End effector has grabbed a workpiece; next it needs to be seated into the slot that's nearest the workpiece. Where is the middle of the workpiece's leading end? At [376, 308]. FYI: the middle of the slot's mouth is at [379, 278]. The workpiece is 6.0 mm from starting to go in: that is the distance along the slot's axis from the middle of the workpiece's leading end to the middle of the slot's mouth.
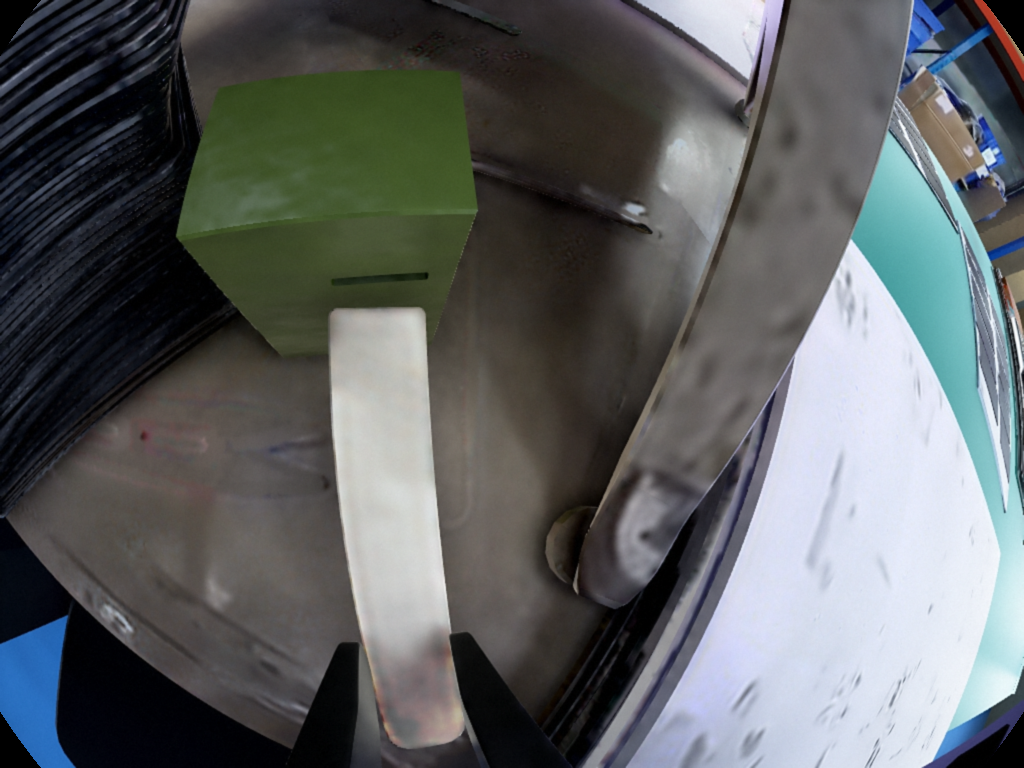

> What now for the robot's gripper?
Swing the workpiece's tail end 2.5 deg right and 7.8 deg closer to the camera, pivoting on its leading end. Twist it 4.5 deg counterclockwise, as seen from its tail end. Move the workpiece 0.8 mm right. Then slide it straight in.
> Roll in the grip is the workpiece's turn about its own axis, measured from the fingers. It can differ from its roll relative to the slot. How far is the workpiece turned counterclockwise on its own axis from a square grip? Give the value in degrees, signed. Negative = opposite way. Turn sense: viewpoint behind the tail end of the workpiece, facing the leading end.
-7.9
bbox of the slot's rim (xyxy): [330, 272, 429, 286]
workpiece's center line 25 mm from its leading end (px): [382, 446]
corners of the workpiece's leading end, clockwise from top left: [328, 308], [425, 306], [423, 309], [329, 311]
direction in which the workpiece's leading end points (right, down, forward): [-0.06, -1.00, 0.04]
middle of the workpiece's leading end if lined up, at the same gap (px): [381, 308]
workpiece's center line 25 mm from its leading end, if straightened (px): [388, 446]
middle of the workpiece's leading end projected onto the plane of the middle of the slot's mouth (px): [375, 278]
